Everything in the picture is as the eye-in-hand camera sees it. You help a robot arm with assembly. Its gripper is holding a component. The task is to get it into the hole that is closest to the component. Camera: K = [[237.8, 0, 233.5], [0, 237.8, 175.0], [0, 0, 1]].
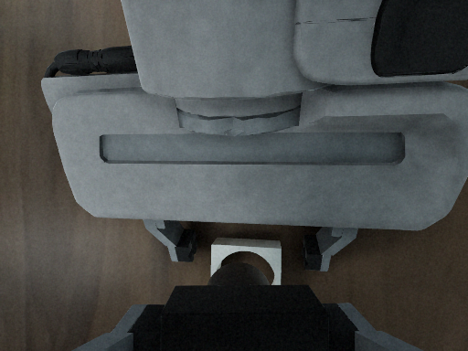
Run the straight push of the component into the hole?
No. Tilt the component's rear end 8° to the left, pivoting on its leading end. Move the component 2.1 mm to the right and 5.7 mm away from the viewer. Then slide it straight in.
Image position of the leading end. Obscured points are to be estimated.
[238, 294]
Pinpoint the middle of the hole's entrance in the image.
[245, 281]
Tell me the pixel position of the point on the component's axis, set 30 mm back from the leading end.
[240, 330]
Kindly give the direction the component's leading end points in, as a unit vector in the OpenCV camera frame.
[-0.01, 0.00, 1.00]
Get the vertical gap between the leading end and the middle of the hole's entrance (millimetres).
30.5 mm
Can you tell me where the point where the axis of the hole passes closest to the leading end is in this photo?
[239, 306]
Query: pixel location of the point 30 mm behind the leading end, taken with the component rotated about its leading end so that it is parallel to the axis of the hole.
[229, 329]
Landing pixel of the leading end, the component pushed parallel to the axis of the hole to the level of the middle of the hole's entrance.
[243, 272]
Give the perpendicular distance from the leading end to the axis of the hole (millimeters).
6.1 mm
